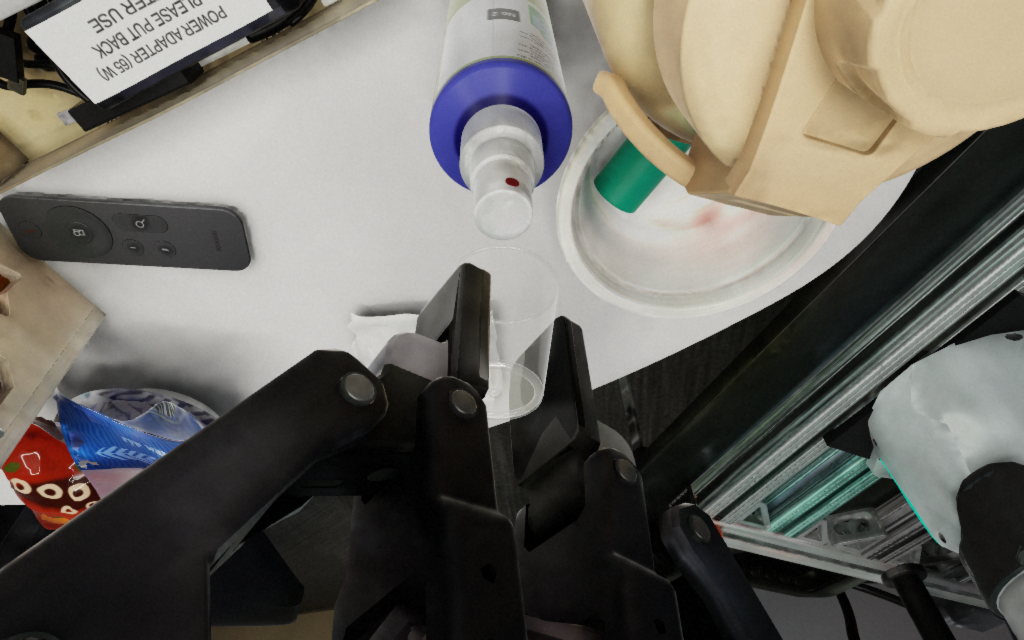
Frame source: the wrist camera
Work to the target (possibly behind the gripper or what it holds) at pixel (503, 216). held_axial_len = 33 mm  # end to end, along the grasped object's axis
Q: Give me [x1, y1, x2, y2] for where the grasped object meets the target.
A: [310, 80, 640, 410]
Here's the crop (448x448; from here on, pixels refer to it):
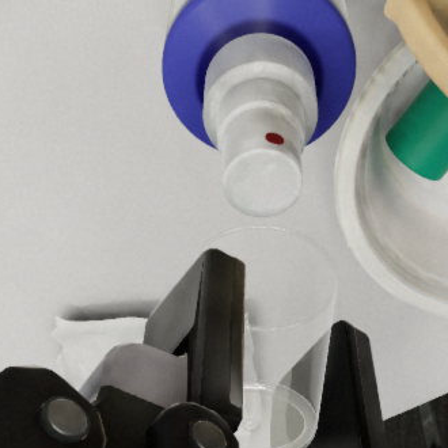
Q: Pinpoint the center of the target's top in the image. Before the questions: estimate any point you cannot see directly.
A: (262, 185)
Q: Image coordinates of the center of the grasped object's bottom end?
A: (263, 279)
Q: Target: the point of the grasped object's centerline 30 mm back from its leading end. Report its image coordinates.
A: (252, 410)
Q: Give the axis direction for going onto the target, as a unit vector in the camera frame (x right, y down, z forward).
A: [-0.03, -0.67, 0.75]
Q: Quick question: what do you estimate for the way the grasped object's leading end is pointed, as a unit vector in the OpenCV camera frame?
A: [0.05, -0.74, 0.67]
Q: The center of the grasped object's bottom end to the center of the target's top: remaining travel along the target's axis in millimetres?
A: 34.9 mm
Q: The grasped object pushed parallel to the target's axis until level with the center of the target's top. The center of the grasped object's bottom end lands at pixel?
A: (260, 177)
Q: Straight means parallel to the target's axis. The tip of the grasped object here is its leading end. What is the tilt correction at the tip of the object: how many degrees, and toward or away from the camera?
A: 6° away from the camera
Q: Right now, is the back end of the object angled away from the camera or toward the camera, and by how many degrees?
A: Away from the camera, 6 degrees
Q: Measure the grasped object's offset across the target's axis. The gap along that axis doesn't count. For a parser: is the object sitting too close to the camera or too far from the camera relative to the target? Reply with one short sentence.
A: It is too close to the camera.
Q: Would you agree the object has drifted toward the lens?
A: Yes
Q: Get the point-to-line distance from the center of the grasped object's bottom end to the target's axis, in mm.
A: 2.1 mm
